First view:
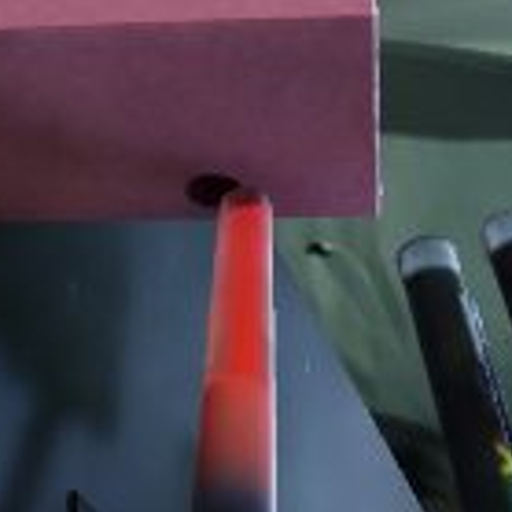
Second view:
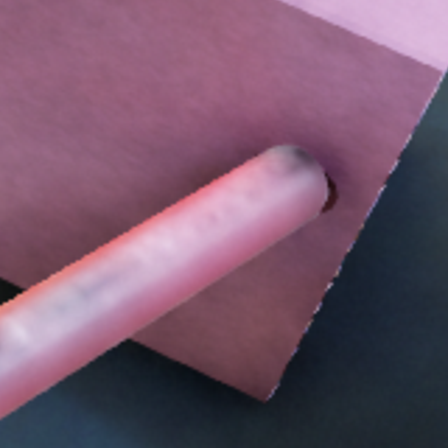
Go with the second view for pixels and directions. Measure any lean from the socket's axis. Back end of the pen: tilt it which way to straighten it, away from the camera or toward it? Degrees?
Away from the camera, 3°
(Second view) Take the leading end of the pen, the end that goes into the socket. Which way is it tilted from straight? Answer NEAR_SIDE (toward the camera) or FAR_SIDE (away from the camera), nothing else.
FAR_SIDE
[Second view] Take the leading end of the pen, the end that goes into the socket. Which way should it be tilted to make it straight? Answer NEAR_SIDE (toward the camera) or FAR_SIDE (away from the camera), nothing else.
NEAR_SIDE
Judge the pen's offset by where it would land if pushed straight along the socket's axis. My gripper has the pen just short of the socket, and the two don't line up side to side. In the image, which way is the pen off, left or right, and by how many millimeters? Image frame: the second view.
Right, 0.9 mm
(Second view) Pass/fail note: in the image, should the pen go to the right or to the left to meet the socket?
To the left
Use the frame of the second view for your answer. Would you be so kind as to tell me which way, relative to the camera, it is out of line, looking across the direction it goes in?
Toward the camera
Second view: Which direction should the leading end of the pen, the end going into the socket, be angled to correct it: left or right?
left
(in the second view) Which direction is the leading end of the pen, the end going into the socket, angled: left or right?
right
